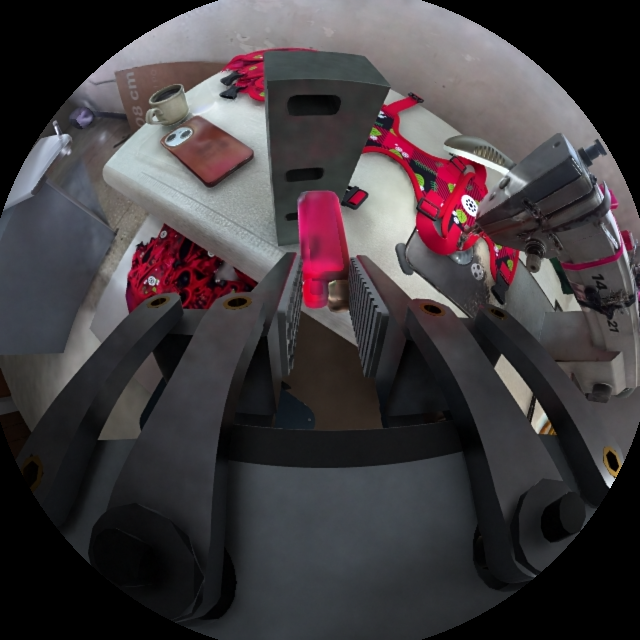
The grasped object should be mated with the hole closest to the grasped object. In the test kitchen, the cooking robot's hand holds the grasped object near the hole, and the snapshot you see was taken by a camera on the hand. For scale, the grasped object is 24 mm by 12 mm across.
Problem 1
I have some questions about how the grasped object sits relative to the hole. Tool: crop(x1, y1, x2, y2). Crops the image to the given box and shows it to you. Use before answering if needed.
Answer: crop(240, 130, 460, 350)
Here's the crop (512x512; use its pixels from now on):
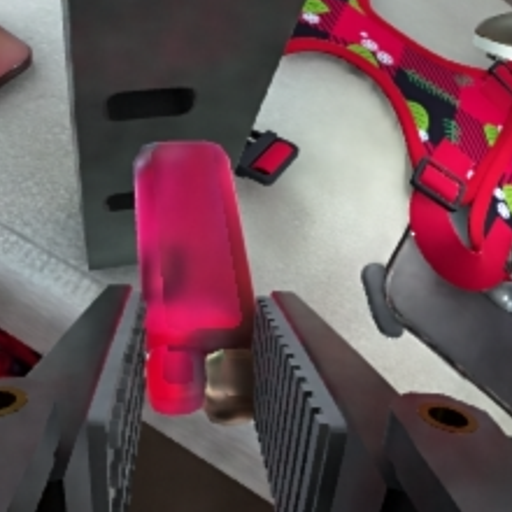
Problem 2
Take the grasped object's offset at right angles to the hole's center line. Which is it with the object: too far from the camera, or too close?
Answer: Too close to the camera, 2.6 mm.
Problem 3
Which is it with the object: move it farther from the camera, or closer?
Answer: Move it farther from the camera, 2.6 mm.
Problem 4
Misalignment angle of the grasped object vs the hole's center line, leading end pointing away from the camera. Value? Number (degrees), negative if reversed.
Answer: 14
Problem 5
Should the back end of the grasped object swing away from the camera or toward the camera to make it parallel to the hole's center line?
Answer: Away
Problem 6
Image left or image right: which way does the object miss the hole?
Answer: Image right
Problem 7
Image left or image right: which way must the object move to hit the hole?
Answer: Image left
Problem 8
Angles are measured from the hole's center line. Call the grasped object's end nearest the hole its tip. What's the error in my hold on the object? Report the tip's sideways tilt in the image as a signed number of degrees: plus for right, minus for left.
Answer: 4°
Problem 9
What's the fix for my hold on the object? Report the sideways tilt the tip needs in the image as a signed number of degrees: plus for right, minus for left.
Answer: -4°
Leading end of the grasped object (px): (179,152)
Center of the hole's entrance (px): (150,104)
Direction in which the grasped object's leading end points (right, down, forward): [-0.09, -0.95, 0.29]
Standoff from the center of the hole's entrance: 20.9 mm
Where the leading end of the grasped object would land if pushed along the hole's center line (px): (165,95)
